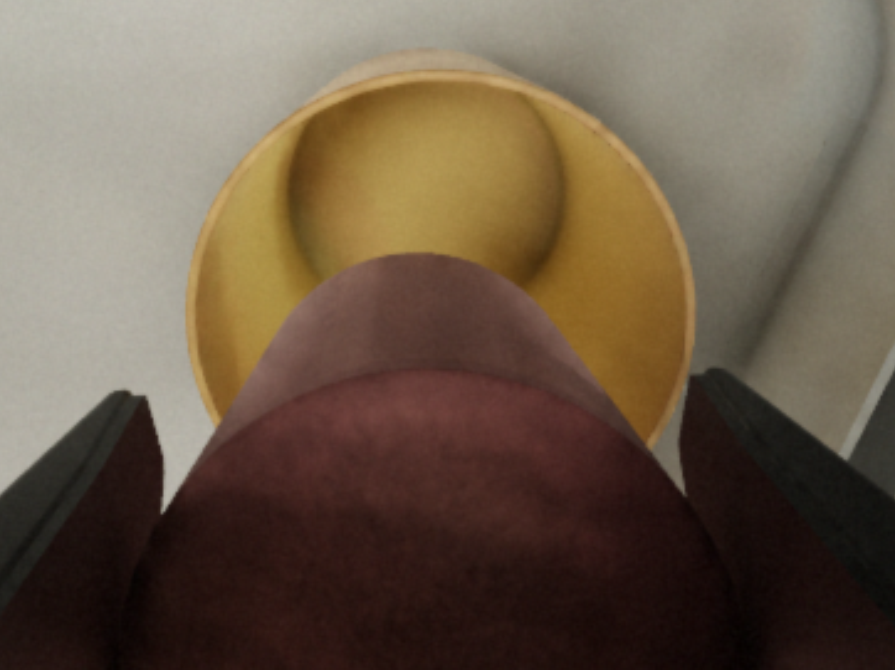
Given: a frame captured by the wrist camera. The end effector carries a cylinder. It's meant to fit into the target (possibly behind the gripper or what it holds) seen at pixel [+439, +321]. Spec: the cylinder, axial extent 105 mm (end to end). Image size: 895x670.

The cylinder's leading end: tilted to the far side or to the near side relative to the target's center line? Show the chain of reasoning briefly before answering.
Leading end at (418, 417)
50 mm back along its center line: (422, 505)
If it were straight, that would be at (429, 609)
The difference has a component of 98.1 px to the near side
At about 9.05 px/mm, that's 98.1 / 9.05 = 10.8 mm
Its rear end leans asin(10.8 / 50) = 12° that way, so its leading end points to the far side
Answer: far side
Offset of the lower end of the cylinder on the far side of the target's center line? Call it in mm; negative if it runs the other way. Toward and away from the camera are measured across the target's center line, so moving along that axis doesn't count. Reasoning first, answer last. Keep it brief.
Leading end at (418, 417), target at (439, 321)
Gap along the axis ≈ 27.4 mm
Pushed straight in, it lands at (414, 345)
Its miss has a component of 22.3 px to the far side
Scale that way ≈ 6.36 px/mm
Offset = 22.3 / 6.36 = 3.5 mm
Answer: 3.5
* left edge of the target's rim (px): (196, 339)
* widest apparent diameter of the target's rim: 490 px
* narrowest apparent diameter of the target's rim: 464 px
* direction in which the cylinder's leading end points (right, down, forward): [0.05, 0.03, 1.00]
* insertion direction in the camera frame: [0.03, -0.19, 0.98]
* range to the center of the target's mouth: 24.4 cm
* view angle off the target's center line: 19 deg
